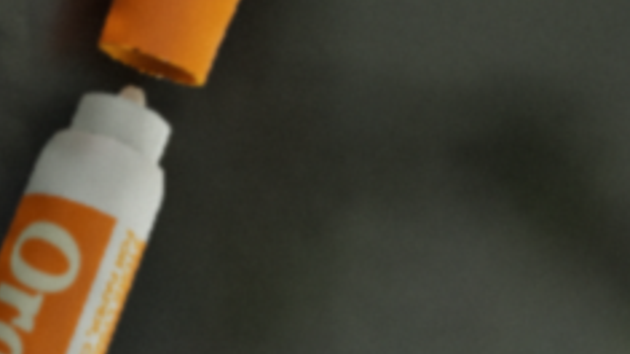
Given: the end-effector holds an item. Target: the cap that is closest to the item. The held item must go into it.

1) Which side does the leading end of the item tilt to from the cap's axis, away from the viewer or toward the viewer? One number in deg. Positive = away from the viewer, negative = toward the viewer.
12
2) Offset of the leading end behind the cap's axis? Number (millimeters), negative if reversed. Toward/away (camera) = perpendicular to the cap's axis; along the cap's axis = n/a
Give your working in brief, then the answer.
Leading end at [136, 88], cap at [150, 64]
Gap along the axis ≈ 3.8 mm
Pushed straight in, it lands at [145, 61]
Its miss has a component of 0.7 px toward the viewer
Scale that way ≈ 1.26 px/mm
Offset = 0.7 / 1.26 = 0.6 mm
=> -0.6
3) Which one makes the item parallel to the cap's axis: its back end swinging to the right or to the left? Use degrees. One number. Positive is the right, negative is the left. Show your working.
Leading end at [136, 88]
30 mm back along its center line: [55, 296]
If it were straight, that would be at [57, 302]
The difference has a component of 3.7 px to the left
At about 7.81 px/mm, that's 3.7 / 7.81 = 0.5 mm
Its back end leans asin(0.5 / 30) = 1° that way, so its leading end points to the right
=> 1
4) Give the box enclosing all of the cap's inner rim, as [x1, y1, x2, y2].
[103, 44, 198, 83]
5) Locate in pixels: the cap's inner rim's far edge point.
[147, 71]
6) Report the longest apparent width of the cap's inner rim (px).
101 px
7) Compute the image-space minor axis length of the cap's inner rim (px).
17 px
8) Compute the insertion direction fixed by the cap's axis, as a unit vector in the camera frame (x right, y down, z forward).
[0.34, -0.93, 0.11]
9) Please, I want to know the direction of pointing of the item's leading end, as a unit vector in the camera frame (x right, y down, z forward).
[0.34, -0.89, 0.31]
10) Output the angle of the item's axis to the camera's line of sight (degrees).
69 deg
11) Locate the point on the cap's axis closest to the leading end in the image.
[141, 90]
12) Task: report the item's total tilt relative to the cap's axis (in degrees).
12 deg
